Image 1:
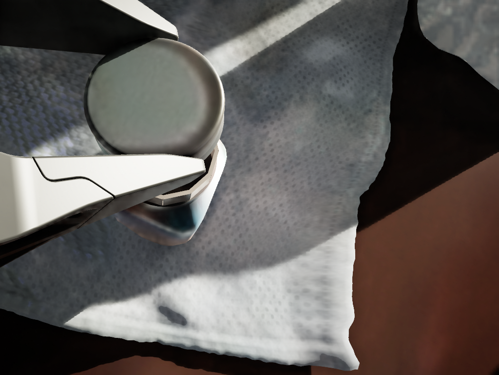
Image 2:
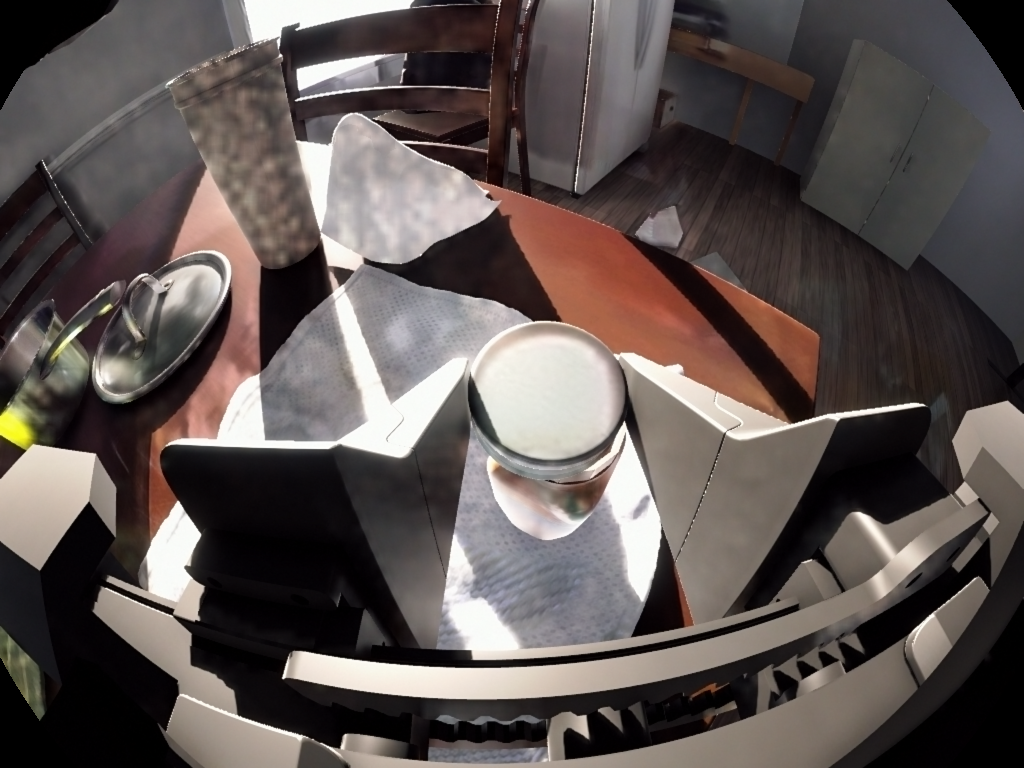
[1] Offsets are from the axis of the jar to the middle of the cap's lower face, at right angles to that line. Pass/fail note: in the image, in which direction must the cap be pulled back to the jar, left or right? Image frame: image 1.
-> Right

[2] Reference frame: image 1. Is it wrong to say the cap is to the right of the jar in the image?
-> Yes

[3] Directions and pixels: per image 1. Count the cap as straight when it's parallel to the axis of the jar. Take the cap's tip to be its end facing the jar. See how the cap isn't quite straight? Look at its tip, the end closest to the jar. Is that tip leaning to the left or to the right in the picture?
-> Right

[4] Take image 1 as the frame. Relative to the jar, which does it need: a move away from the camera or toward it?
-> toward
